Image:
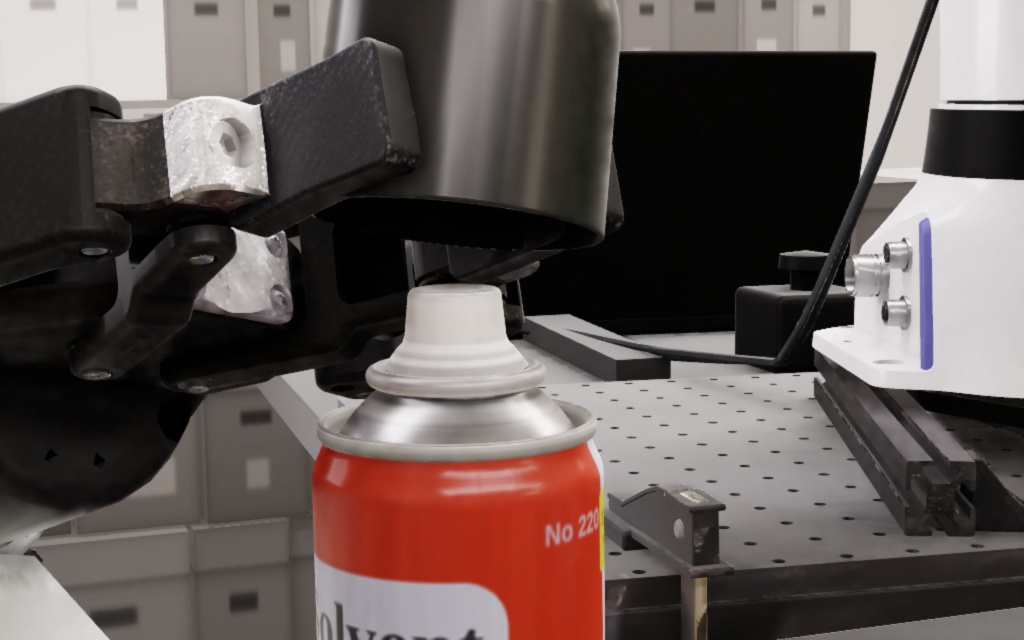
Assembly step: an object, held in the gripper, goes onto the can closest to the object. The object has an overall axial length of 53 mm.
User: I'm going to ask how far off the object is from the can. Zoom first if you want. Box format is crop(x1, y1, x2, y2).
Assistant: crop(220, 0, 660, 440)
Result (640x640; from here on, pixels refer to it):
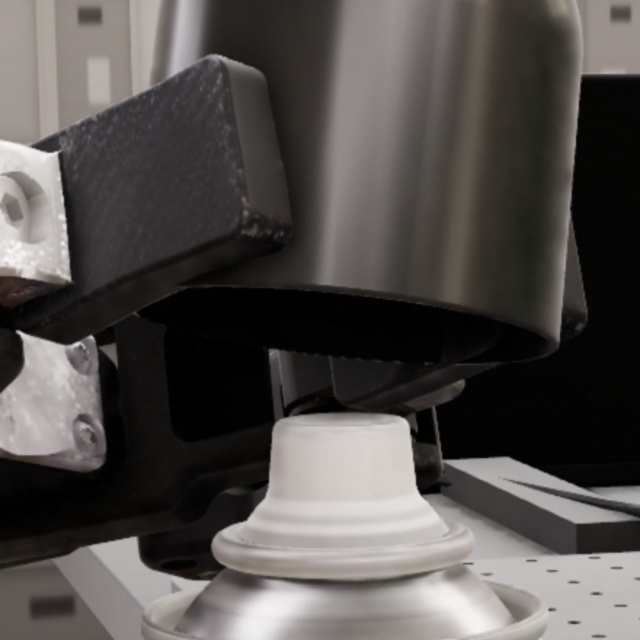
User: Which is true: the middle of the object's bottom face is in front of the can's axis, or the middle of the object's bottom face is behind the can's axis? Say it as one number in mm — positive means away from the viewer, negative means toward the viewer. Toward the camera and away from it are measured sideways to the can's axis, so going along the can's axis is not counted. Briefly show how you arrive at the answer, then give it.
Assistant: Bottom at [340, 327], can at [341, 419]
Gap along the axis ≈ 11.4 mm
Pushed straight on, it lands at [342, 422]
Its miss has a component of 3.2 px toward the viewer
Scale that way ≈ 0.95 px/mm
Offset = 3.2 / 0.95 = 3.4 mm
So: -3.4
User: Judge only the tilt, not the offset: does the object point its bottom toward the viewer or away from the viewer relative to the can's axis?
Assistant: Toward
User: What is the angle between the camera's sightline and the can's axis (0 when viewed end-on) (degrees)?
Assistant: 83°
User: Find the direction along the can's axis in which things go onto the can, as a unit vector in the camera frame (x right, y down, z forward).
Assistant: [0.02, 0.99, 0.13]
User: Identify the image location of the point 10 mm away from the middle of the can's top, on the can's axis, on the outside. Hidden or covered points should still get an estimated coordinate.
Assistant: [340, 337]
